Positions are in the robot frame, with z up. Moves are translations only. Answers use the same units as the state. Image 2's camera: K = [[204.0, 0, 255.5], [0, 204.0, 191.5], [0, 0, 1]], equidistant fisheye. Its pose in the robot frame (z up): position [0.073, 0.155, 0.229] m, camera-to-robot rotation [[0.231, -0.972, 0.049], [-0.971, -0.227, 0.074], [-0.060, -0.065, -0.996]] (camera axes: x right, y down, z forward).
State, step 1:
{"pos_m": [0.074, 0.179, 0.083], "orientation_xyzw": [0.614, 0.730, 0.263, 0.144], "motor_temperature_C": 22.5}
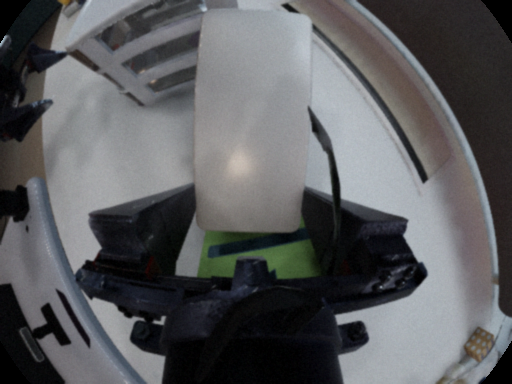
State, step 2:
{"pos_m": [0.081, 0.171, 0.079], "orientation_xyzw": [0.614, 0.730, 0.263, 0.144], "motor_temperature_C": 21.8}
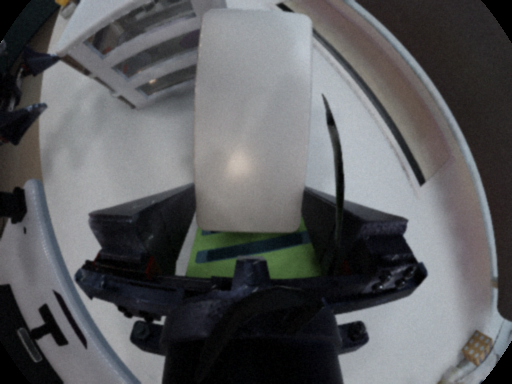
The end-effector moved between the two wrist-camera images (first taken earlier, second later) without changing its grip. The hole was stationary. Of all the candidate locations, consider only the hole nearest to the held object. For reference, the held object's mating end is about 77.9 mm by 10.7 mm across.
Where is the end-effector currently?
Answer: [0.081, 0.171, 0.079]

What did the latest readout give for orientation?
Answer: [0.614, 0.730, 0.263, 0.144]

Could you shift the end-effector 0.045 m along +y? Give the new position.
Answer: [0.081, 0.216, 0.079]

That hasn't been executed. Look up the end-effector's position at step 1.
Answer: [0.074, 0.179, 0.083]
